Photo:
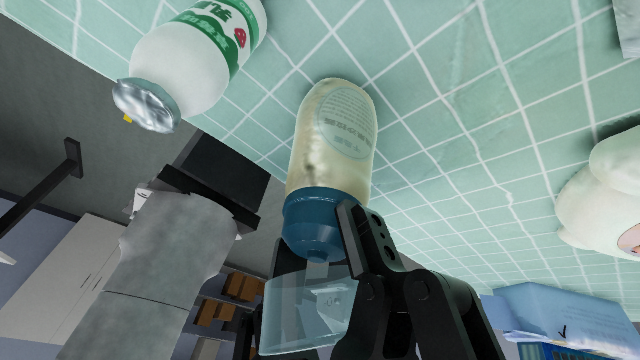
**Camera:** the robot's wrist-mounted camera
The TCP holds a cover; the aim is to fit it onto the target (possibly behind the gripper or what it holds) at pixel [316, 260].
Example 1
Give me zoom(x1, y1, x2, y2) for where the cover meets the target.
zoom(230, 210, 380, 360)
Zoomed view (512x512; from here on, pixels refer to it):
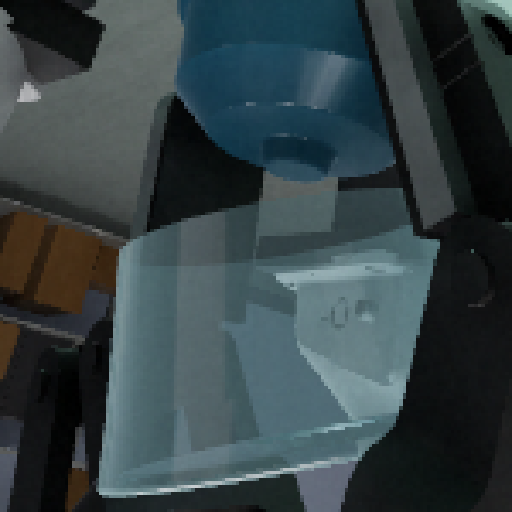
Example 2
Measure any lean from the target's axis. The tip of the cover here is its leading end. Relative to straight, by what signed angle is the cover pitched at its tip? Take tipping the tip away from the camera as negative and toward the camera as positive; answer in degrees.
+5°
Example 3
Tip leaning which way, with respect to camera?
Toward the camera.
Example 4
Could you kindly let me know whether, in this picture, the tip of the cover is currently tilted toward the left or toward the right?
The tip is tilted toward the left.
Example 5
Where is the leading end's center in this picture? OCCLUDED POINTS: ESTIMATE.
[286, 231]
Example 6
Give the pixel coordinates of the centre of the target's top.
[293, 172]
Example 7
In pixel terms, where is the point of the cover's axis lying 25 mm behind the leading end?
[314, 436]
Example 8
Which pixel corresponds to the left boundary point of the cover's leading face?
[119, 258]
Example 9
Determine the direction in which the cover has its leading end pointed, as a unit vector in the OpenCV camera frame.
[-0.16, -0.84, 0.52]
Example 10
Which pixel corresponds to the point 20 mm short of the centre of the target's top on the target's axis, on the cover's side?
[269, 316]
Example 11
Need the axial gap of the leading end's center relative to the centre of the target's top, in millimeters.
9 mm
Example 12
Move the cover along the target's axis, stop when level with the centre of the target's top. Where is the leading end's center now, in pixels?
[296, 172]
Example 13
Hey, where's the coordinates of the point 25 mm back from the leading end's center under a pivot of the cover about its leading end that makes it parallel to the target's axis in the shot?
[252, 436]
